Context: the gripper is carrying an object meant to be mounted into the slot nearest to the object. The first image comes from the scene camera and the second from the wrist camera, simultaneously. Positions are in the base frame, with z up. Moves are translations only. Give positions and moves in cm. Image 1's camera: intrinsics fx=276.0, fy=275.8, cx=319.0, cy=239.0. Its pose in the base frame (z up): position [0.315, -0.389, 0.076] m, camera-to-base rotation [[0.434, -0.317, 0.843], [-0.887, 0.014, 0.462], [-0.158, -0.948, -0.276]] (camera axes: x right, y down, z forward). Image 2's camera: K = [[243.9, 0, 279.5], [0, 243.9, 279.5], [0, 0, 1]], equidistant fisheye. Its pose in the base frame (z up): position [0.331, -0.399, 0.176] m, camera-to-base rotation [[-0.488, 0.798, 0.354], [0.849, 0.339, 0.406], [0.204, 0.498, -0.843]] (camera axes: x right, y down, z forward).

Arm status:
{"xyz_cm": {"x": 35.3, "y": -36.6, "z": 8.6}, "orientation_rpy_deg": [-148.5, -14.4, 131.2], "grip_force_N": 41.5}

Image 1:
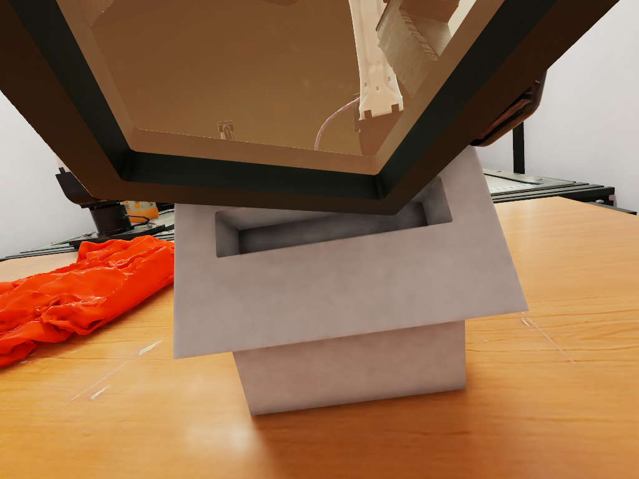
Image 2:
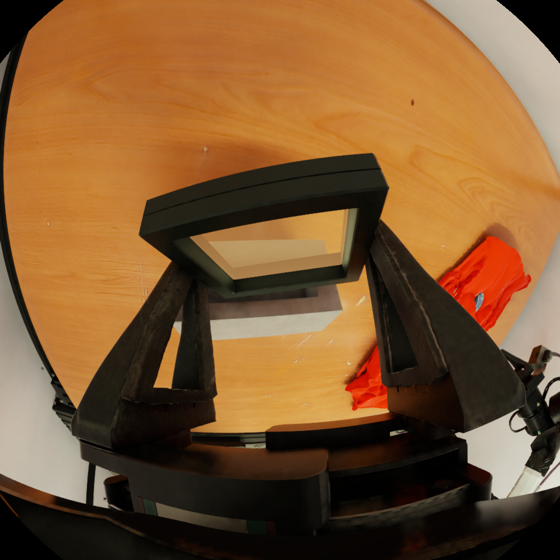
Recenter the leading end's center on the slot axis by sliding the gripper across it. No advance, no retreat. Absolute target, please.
{"x": 35.7, "y": -38.0, "z": 8.3}
